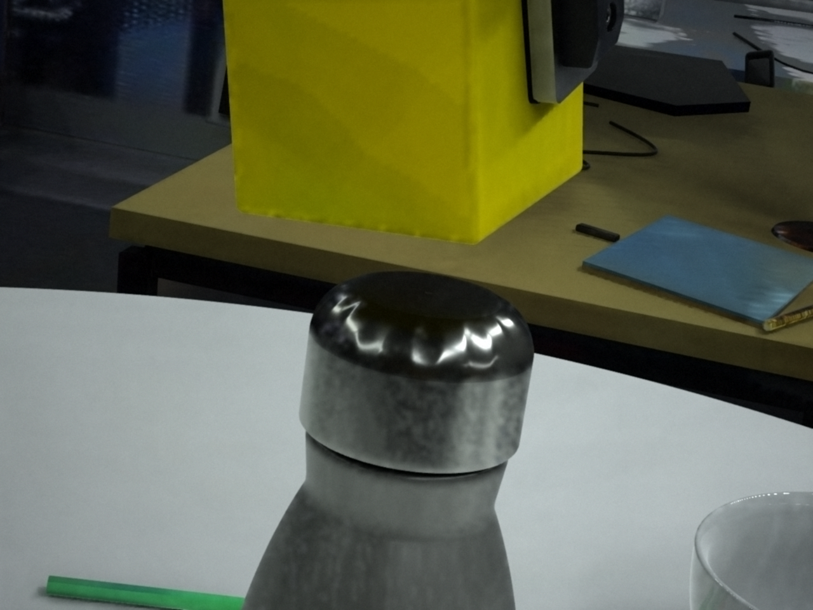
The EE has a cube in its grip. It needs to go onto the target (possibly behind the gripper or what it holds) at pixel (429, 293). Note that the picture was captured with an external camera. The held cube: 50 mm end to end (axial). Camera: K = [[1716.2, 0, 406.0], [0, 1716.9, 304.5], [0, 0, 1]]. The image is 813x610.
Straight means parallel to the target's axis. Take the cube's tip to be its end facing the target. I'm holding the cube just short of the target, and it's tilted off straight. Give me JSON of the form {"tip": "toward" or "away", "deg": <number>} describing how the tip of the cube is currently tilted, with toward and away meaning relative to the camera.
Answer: {"tip": "away", "deg": 4}

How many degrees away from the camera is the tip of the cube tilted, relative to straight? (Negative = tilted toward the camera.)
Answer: 4°

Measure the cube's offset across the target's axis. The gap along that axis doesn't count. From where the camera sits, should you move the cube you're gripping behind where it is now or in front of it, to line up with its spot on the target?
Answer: In front

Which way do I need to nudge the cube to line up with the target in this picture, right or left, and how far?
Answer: Right, 5.4 mm

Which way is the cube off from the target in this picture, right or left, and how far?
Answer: Left, 5.4 mm

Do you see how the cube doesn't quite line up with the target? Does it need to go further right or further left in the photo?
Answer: It needs to go further right.

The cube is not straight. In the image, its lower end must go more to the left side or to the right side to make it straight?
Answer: left
